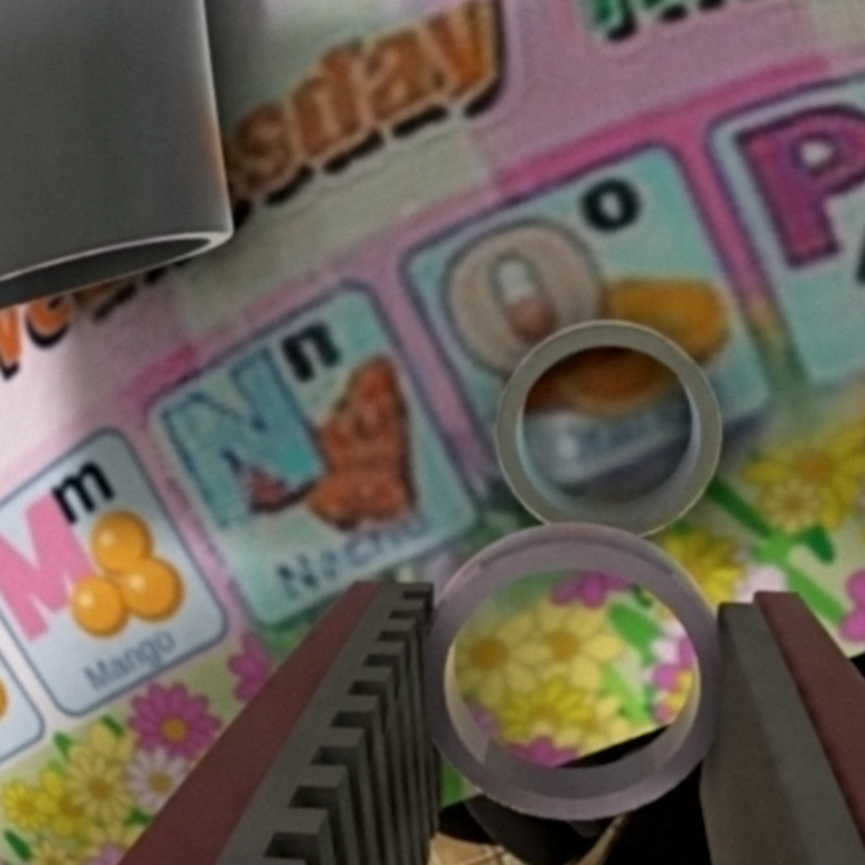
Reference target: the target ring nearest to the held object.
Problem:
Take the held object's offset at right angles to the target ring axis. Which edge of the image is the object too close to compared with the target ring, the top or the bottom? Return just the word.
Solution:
bottom
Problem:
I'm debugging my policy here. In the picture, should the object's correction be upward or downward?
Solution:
Upward
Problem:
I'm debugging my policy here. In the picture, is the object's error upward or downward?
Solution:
Downward
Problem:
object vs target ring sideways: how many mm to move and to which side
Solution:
3.3 mm, right
